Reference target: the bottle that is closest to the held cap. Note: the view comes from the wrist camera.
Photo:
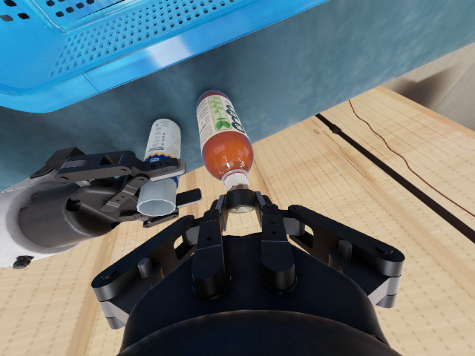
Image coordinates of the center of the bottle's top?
(238, 190)
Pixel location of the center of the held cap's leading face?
(239, 194)
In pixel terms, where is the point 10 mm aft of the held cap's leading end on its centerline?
(240, 203)
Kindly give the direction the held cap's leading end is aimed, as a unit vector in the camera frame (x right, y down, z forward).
[-0.09, -0.88, 0.46]
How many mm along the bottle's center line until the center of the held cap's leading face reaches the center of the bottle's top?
3.9 mm
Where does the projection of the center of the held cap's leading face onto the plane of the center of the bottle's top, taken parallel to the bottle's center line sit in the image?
(238, 191)
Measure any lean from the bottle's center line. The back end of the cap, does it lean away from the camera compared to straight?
Yes
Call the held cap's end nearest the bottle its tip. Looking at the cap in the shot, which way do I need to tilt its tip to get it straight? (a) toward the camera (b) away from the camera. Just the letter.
b
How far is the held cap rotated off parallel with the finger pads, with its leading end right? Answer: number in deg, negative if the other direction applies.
0
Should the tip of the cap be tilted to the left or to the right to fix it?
The tip should be tilted to the left.
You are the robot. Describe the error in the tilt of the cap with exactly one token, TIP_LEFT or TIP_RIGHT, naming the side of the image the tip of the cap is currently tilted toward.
TIP_RIGHT
